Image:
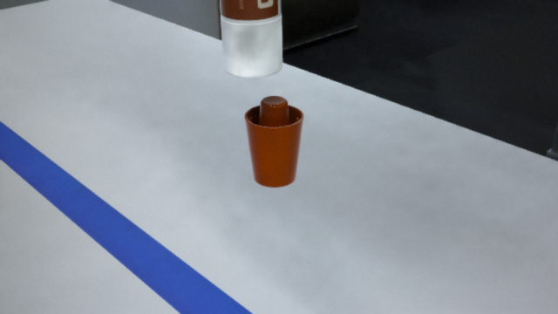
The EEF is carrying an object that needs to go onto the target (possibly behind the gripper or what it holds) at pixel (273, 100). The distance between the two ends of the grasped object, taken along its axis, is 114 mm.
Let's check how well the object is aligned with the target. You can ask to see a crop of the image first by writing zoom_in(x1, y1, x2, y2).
zoom_in(170, 10, 330, 170)
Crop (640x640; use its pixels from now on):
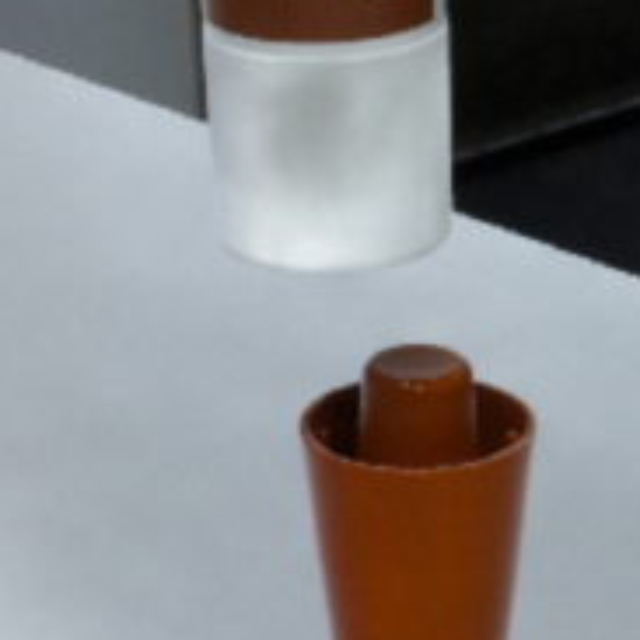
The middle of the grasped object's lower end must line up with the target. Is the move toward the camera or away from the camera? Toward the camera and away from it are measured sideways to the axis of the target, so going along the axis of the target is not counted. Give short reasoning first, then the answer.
Lower end at [334, 231], target at [416, 361]
Gap along the axis ≈ 13.2 mm
Pushed straight on, it lands at [339, 390]
Its miss has a component of 27.5 px toward the camera
Scale that way ≈ 5.09 px/mm
Offset = 27.5 / 5.09 = 5.4 mm
=> away
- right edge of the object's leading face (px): [452, 227]
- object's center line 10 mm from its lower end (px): [328, 104]
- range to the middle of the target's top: 20.5 cm
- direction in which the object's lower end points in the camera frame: [0.02, 0.87, 0.49]
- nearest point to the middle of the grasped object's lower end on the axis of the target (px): [415, 205]
